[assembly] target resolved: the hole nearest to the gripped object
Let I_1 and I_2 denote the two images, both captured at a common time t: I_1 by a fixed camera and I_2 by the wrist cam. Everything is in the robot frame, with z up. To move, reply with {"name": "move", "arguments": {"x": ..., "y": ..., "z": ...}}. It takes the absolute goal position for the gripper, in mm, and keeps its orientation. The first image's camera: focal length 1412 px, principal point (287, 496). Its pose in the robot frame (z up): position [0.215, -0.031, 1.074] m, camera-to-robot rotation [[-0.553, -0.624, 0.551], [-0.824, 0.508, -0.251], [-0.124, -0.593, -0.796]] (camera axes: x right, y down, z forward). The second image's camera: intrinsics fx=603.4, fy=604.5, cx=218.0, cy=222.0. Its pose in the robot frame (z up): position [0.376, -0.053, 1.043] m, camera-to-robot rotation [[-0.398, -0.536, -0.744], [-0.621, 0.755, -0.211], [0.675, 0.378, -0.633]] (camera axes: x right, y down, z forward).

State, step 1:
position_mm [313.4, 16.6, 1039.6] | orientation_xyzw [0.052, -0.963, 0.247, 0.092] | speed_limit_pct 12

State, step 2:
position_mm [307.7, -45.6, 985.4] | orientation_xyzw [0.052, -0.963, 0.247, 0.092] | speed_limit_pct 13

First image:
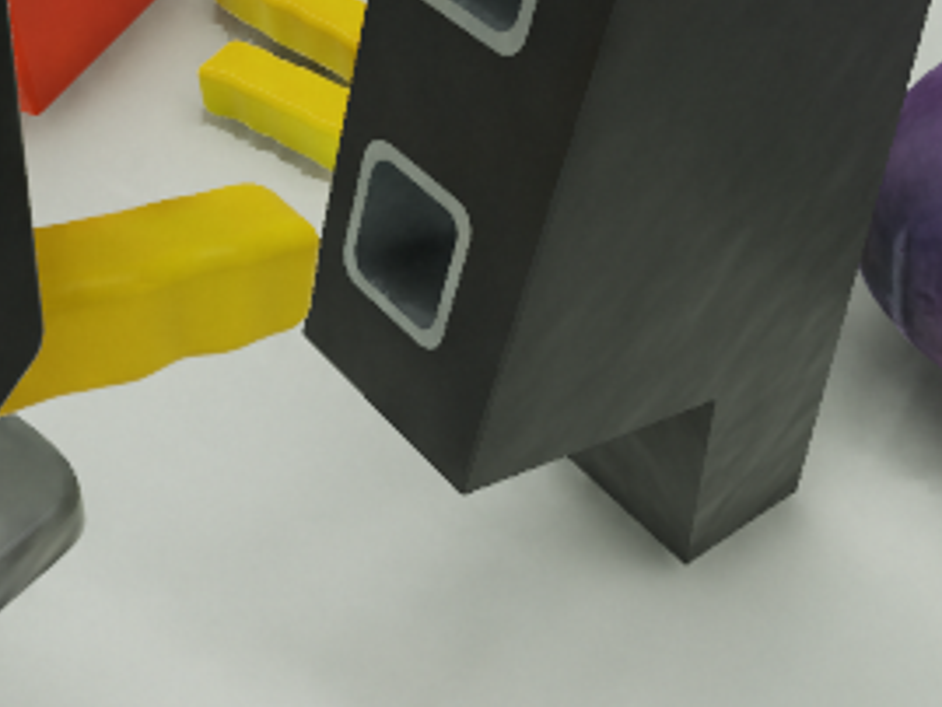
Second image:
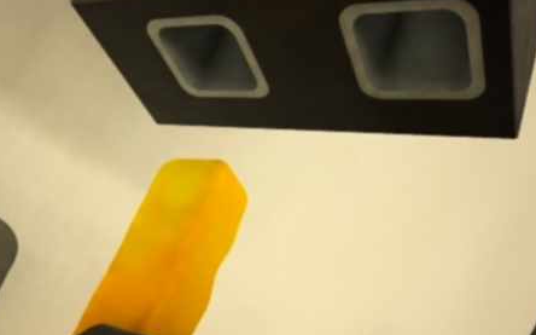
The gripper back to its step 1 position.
{"name": "move", "arguments": {"x": 313.4, "y": 16.6, "z": 1039.6}}

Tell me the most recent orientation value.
[0.052, -0.963, 0.247, 0.092]

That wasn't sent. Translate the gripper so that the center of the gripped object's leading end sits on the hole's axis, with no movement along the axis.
{"name": "move", "arguments": {"x": 313.1, "y": -43.2, "z": 978.4}}
